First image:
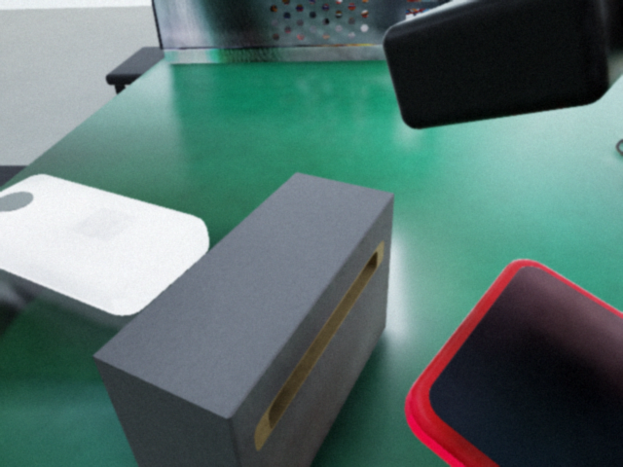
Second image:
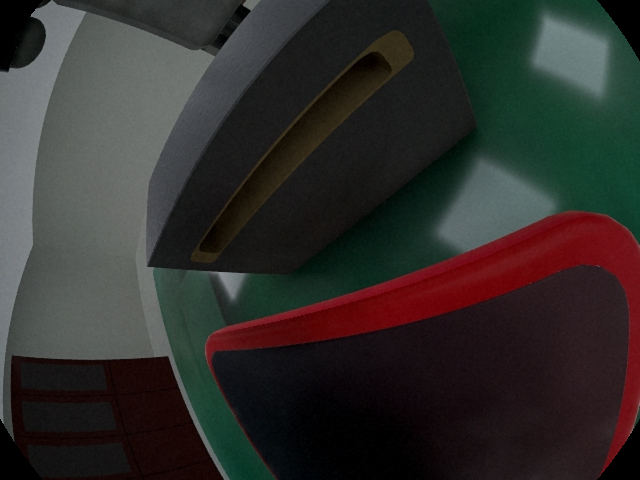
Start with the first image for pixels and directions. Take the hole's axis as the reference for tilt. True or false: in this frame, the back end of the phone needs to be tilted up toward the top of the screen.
True
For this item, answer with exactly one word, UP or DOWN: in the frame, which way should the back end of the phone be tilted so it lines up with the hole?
UP
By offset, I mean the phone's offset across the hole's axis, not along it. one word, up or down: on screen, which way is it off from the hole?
up
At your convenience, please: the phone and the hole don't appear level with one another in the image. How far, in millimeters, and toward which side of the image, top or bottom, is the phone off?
Toward the top, 14.7 mm
